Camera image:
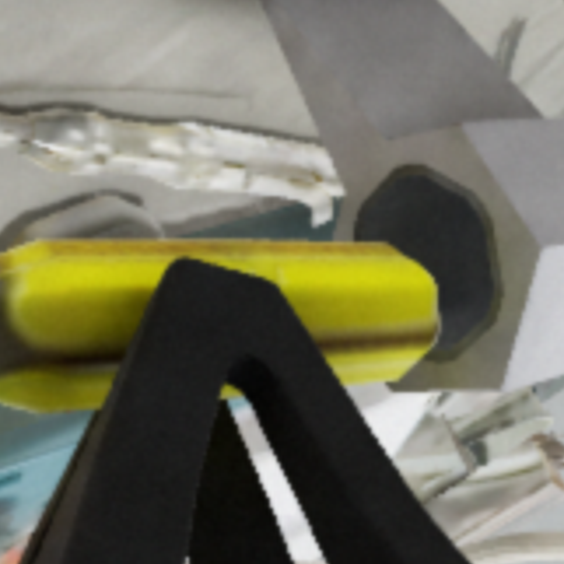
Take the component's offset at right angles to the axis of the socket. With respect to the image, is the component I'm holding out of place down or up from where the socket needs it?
down
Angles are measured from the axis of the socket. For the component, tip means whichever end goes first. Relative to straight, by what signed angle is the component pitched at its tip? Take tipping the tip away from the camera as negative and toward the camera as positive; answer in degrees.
+4°
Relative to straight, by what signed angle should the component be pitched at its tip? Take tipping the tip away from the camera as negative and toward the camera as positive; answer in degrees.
-4°
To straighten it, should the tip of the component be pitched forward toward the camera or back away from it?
The tip should be pitched back away from the camera.
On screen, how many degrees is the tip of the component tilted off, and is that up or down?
8°, down
